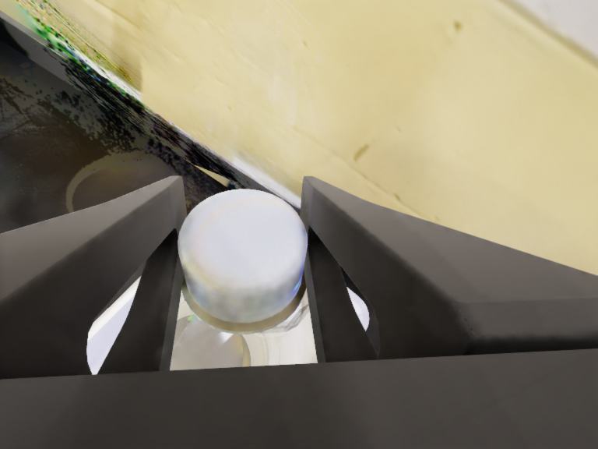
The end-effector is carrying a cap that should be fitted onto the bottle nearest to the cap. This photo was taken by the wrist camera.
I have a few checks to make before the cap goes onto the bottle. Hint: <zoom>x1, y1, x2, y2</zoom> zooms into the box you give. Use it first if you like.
<zoom>70, 80, 420, 430</zoom>
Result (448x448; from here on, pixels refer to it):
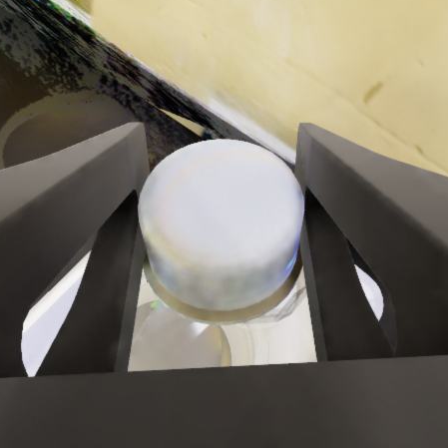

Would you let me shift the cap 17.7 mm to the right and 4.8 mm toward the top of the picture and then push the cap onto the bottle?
Not yet. Swing the cap's rear end 12.4° to the right and 15.1° toward the bottom of the picture, pivoting on its leading end. Then make that move, and slide it straight on.
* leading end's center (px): (224, 249)
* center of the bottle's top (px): (270, 269)
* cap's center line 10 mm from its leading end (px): (223, 222)
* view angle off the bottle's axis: 21.0°
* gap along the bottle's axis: 29.3 mm
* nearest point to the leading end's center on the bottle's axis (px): (305, 236)
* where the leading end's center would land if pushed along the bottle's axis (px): (202, 282)
